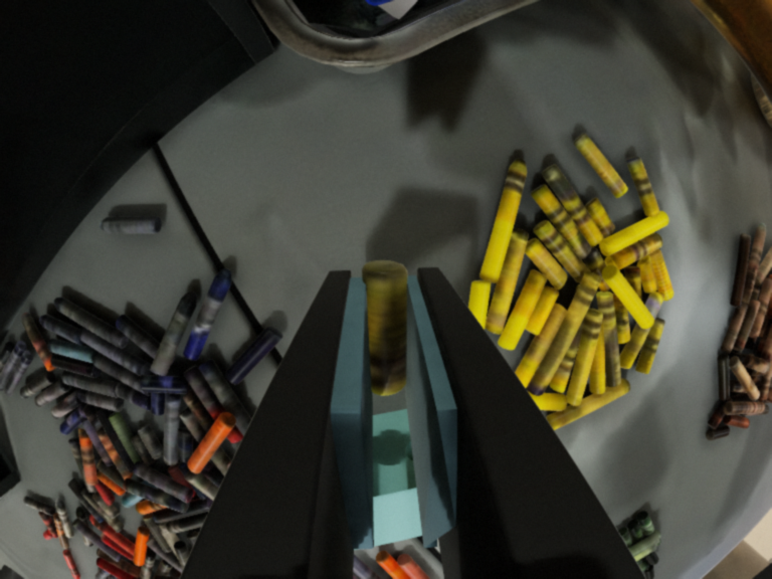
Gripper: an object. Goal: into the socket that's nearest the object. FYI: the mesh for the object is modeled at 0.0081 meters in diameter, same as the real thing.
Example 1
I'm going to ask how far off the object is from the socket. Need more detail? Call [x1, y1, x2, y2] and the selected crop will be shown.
[210, 220, 520, 530]
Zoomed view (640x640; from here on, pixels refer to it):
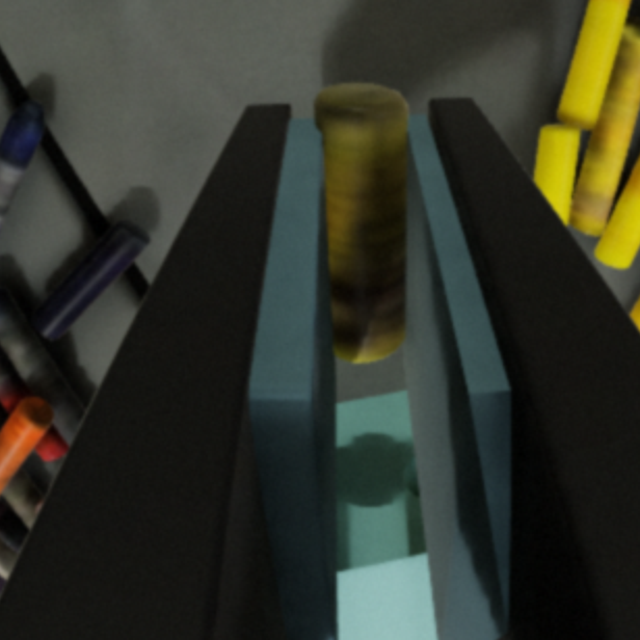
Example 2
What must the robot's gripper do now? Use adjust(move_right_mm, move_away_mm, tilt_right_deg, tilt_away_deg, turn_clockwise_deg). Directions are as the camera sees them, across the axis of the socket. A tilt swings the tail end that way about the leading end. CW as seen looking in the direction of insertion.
adjust(8.2, 8.0, -2, -1, 0)
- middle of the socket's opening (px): (439, 475)
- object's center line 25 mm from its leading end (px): (363, 117)
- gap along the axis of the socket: 29.2 mm
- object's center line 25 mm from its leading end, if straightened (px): (353, 119)
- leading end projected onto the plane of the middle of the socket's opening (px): (376, 522)
